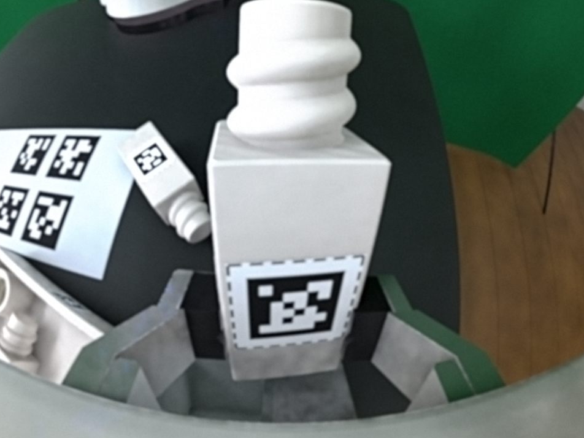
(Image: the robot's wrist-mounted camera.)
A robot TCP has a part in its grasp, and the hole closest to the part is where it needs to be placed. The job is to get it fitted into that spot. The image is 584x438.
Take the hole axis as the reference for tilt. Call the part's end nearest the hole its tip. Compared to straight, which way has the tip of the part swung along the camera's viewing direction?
Away from the camera
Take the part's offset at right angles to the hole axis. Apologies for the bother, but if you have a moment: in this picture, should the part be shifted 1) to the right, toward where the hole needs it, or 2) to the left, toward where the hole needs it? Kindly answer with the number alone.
2
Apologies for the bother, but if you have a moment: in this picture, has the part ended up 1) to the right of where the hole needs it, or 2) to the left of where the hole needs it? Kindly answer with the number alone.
1
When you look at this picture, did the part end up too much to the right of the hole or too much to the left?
right
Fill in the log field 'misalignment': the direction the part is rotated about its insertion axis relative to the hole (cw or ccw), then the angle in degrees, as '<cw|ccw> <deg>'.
ccw 10
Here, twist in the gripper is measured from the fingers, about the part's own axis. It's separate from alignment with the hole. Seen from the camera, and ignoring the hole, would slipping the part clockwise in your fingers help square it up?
Yes
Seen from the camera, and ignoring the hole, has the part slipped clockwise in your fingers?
No
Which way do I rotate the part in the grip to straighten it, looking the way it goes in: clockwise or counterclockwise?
clockwise
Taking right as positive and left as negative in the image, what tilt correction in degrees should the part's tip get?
-3°
